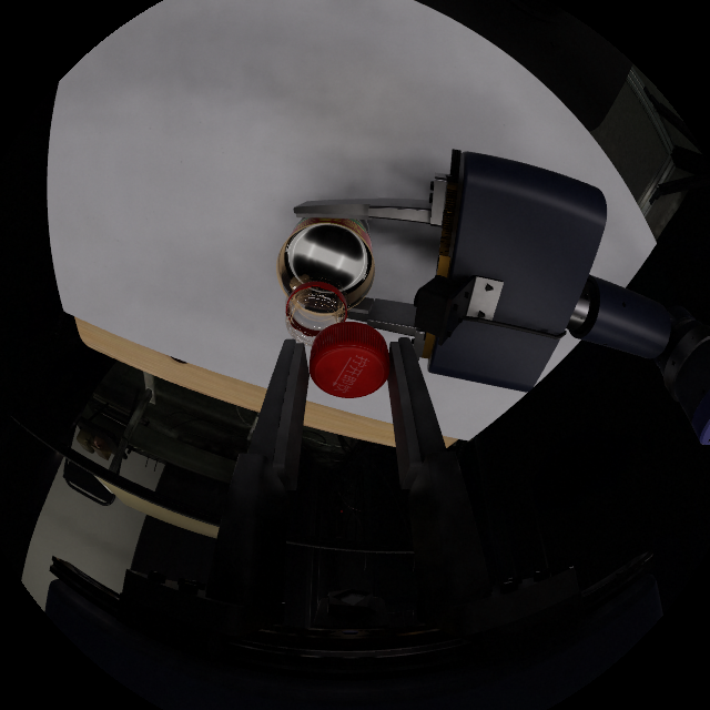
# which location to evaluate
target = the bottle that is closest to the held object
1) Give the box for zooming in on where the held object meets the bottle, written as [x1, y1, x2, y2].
[260, 230, 450, 420]
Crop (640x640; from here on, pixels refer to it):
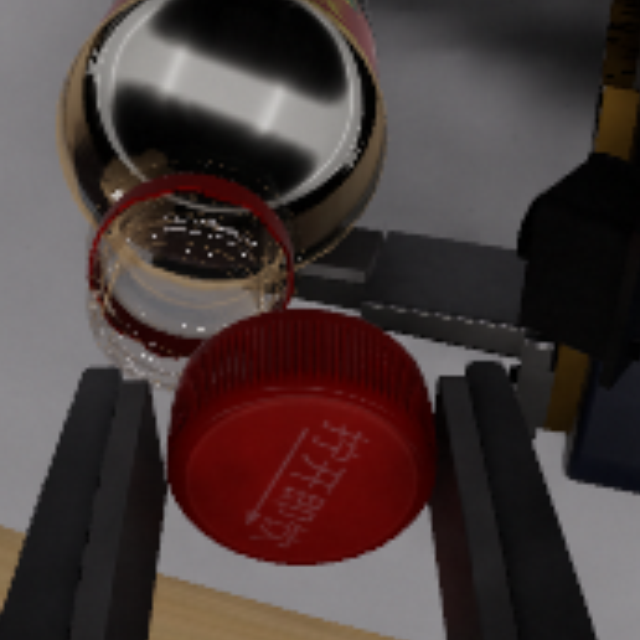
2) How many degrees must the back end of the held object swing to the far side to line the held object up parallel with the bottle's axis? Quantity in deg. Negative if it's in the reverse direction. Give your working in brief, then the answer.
If it were straight, the held object would be seen about 42° from end-on
It's seen about 41° from end-on
Its back end leans 42 - 41 = 1° to the near side, so its leading end points to the far side
Answer: 1
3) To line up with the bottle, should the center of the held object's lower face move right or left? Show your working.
Leading end at (301, 410), bottle at (180, 325)
Gap along the axis ≈ 19.2 mm
Pushed straight on, it lands at (304, 313)
Its miss has a component of 122.0 px right
Scale that way ≈ 7.49 px/mm
Offset = 122.0 / 7.49 = 16.3 mm
Answer: Left
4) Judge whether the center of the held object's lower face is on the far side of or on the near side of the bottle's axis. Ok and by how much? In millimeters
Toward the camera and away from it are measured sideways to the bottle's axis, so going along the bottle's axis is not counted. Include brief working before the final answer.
Leading end at (301, 410), bottle at (180, 325)
Gap along the axis ≈ 19.2 mm
Pushed straight on, it lands at (304, 313)
Its miss has a component of 26.2 px to the near side
Scale that way ≈ 6.02 px/mm
Offset = 26.2 / 6.02 = 4.4 mm
Answer: 4.4 mm to the near side
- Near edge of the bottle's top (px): (185, 246)
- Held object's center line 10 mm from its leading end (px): (301, 470)
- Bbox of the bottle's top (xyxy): [89, 247, 272, 395]
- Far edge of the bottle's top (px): (175, 396)
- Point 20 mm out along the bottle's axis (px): (160, 426)
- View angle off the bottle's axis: 37 degrees
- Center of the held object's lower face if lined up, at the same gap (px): (161, 422)
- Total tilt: 1 degree
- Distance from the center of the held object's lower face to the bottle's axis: 16.9 mm
